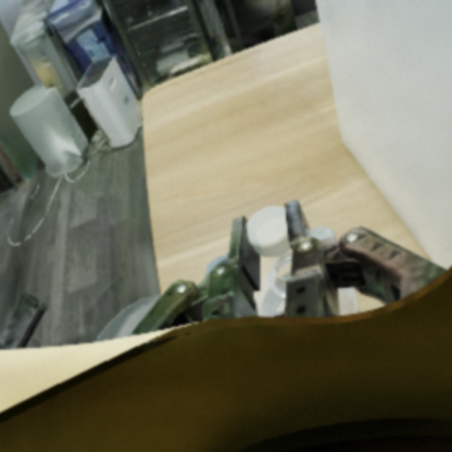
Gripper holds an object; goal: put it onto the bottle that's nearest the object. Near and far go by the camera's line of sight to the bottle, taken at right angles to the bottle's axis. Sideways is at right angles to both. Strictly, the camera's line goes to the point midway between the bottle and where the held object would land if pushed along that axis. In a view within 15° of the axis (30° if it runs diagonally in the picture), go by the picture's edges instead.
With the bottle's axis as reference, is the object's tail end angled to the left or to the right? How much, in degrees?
5° left
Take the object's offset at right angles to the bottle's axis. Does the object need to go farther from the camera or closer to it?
Closer to the camera, by 4.4 mm.
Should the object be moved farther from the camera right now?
No
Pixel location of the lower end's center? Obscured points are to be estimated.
(275, 236)
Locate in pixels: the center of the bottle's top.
(289, 265)
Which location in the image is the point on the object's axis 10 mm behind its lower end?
(268, 225)
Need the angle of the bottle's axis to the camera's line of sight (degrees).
32
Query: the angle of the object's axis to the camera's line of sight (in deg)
41
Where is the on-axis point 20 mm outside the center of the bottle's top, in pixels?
(281, 247)
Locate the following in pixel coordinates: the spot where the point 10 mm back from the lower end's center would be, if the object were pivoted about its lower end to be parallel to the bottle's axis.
(270, 225)
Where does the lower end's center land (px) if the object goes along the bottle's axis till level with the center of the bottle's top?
(286, 260)
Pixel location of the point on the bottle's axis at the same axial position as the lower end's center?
(279, 242)
